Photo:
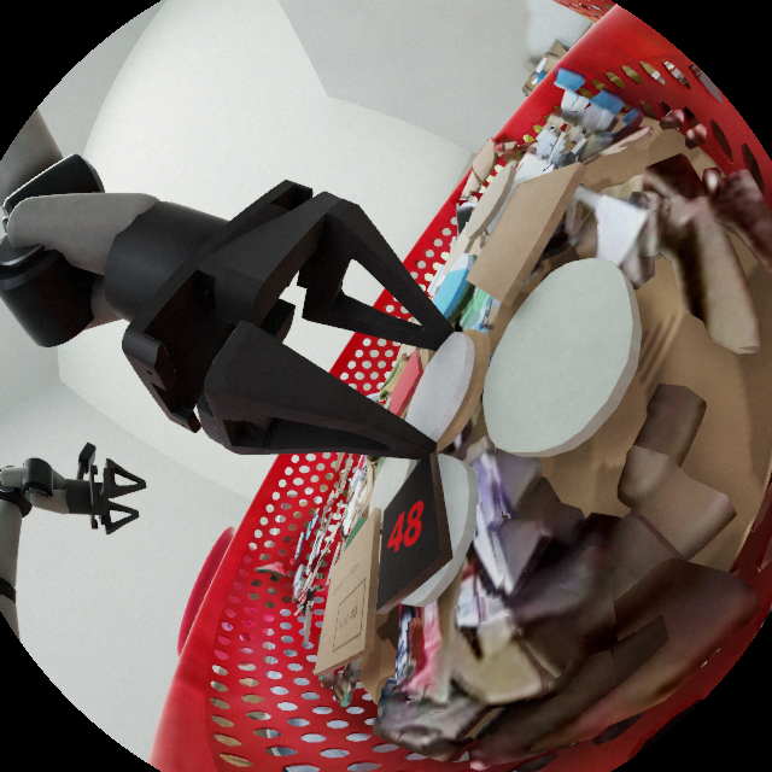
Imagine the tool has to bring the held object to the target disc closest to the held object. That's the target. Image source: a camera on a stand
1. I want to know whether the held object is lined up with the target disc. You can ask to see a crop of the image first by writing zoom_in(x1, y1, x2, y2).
zoom_in(320, 300, 560, 540)
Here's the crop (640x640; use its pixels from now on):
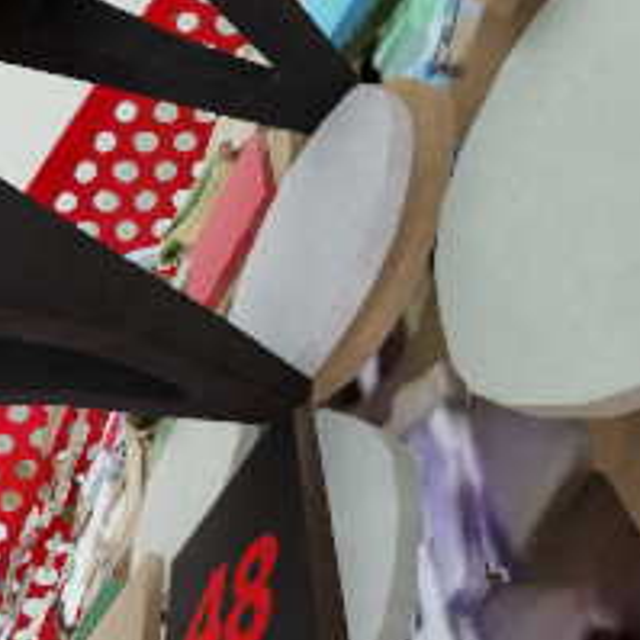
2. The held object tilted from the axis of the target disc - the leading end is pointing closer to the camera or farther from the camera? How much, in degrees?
0°
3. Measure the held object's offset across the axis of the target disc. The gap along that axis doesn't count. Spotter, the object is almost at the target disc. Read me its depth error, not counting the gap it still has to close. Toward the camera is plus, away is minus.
+2.5 mm
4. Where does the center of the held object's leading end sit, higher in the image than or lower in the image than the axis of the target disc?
lower
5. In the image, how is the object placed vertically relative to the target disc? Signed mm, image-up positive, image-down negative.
-2.3 mm
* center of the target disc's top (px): [334, 233]
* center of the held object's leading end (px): [321, 242]
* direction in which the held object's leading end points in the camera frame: [0.90, 0.41, 0.15]
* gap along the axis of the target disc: 2.2 mm
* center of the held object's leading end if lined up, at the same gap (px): [323, 228]
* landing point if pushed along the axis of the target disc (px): [333, 248]
